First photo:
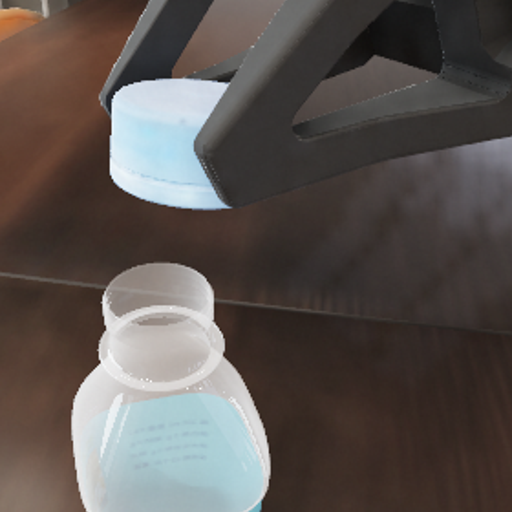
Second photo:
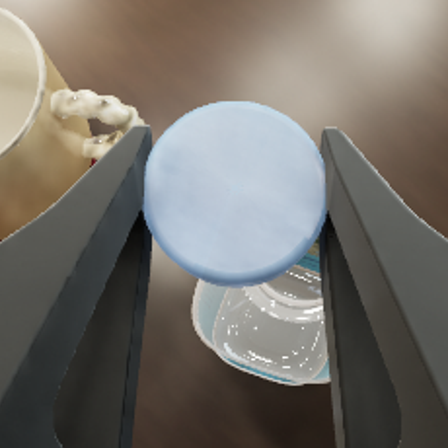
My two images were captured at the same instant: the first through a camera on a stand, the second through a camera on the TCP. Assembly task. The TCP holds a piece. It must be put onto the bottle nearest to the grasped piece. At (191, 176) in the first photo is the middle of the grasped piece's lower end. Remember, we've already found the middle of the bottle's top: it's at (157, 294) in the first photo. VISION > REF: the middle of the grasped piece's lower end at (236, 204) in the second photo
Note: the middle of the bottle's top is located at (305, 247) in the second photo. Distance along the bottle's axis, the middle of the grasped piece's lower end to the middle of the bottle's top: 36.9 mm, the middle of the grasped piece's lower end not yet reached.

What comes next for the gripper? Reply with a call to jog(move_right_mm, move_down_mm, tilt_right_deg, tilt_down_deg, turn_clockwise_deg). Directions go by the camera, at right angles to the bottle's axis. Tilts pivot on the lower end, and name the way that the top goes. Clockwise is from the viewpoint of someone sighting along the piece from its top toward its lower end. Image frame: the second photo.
jog(15.7, -0.8, 0, -8, 0)
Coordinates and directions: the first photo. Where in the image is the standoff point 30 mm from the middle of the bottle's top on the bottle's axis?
(149, 181)
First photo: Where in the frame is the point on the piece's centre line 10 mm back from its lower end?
(195, 125)
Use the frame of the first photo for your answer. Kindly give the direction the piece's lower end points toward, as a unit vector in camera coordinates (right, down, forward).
[-0.02, 0.87, 0.50]
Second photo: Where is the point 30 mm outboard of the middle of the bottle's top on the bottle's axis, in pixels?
(318, 211)
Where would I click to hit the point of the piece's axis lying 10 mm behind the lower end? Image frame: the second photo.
(235, 194)
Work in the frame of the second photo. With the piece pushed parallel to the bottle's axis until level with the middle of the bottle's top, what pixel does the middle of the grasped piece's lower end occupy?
(238, 249)
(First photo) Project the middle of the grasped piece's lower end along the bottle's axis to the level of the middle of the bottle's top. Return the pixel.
(196, 327)
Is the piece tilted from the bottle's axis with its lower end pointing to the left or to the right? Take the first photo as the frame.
Left
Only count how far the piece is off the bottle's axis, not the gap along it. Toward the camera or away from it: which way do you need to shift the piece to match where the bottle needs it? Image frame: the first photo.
Away
